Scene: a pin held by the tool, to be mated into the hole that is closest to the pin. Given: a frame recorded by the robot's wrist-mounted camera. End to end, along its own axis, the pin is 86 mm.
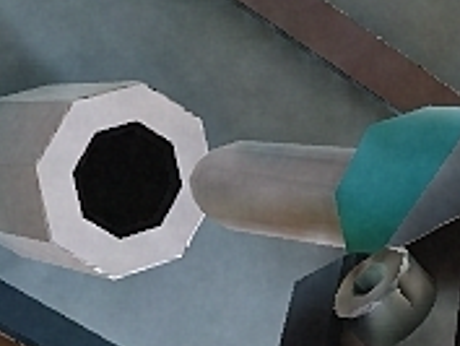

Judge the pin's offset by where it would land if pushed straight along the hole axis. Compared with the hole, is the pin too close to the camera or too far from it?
Too far
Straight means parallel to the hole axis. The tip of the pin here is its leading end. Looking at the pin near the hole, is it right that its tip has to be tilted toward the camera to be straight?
No
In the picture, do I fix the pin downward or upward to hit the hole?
Fix it downward in the picture.
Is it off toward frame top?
Yes
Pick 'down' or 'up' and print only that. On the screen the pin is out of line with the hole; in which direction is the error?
up
